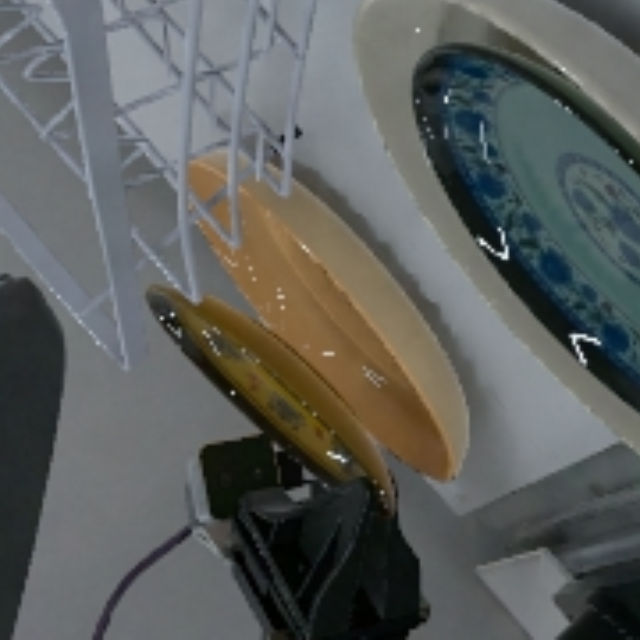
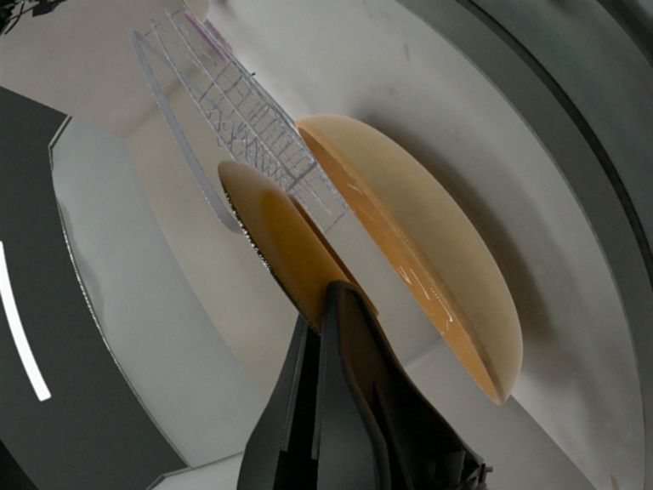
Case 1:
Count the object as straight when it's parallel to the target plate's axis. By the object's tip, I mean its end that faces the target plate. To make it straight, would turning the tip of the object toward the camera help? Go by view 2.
Yes
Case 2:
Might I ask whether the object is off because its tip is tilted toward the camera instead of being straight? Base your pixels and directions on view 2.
No
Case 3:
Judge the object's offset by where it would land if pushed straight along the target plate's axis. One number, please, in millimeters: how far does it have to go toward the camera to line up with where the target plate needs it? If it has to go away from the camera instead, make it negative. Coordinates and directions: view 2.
-15.1 mm
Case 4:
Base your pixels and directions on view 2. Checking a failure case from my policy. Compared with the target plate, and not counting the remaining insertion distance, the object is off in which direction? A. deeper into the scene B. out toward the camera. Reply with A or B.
B
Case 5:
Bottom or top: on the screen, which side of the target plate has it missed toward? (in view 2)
top
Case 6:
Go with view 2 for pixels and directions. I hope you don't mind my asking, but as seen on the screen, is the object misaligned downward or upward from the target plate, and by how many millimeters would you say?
Upward, 26.0 mm
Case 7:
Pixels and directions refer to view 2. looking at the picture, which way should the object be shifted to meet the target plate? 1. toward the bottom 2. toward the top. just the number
1
